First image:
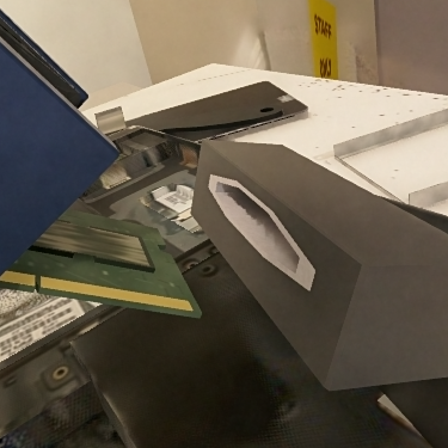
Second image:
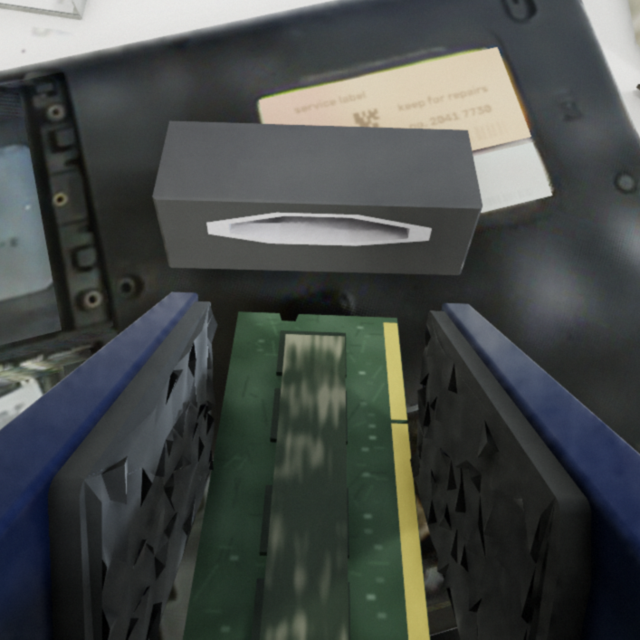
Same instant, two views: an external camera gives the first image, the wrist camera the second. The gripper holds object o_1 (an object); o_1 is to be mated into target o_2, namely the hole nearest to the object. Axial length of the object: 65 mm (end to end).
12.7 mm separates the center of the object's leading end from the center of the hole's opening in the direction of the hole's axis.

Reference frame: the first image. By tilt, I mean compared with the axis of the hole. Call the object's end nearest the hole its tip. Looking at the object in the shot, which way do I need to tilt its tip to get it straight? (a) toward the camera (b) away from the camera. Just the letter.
a
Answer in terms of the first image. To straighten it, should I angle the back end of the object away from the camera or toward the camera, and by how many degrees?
Away from the camera, 5 degrees
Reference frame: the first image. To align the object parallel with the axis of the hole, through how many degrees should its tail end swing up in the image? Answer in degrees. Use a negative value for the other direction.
-11
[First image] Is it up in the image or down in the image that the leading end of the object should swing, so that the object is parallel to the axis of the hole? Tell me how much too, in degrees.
Up, 11 degrees
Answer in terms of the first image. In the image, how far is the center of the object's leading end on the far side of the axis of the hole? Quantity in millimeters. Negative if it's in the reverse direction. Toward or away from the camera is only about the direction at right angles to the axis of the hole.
4.3
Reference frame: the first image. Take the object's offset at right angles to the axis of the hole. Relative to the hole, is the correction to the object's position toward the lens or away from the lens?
Toward the lens
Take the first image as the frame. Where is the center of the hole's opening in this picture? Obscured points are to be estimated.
(249, 217)
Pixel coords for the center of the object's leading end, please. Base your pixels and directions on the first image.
(175, 266)
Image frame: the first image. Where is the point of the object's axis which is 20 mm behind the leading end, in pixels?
(63, 244)
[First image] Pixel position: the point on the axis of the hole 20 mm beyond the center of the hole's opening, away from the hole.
(141, 216)
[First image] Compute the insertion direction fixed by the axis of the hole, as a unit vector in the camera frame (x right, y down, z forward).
[0.96, 0.02, 0.29]
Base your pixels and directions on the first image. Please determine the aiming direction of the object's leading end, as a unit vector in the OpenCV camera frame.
[0.91, 0.23, 0.34]
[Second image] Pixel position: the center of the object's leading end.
(317, 316)
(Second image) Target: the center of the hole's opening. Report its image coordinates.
(319, 229)
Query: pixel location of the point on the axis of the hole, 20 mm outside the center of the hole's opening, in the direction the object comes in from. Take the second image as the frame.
(318, 318)
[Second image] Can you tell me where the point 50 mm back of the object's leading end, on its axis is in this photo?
(309, 581)
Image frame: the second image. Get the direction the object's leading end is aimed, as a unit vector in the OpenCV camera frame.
[0.02, -0.66, 0.75]
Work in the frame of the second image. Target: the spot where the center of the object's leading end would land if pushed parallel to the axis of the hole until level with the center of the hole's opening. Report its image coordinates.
(318, 263)
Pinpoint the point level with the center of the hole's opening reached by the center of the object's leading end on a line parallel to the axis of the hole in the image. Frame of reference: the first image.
(240, 264)
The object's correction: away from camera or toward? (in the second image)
Toward the camera.
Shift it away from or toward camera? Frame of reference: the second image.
Toward
